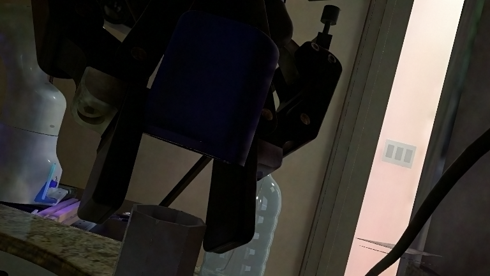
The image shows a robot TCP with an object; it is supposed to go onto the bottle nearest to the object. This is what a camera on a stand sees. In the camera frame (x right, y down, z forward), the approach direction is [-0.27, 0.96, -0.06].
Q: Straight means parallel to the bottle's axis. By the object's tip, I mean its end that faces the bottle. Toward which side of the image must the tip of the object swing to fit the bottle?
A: Right
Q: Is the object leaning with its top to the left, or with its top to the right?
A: Top to the right
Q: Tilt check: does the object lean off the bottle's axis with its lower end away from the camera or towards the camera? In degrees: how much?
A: 2° towards
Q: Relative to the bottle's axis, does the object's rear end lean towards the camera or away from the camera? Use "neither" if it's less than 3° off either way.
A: neither
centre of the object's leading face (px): (189,149)
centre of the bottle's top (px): (169,214)
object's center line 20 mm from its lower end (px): (211,89)
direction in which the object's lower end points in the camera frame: [-0.33, 0.94, -0.10]
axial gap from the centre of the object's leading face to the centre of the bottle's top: 20.8 mm
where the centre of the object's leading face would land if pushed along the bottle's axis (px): (171,214)
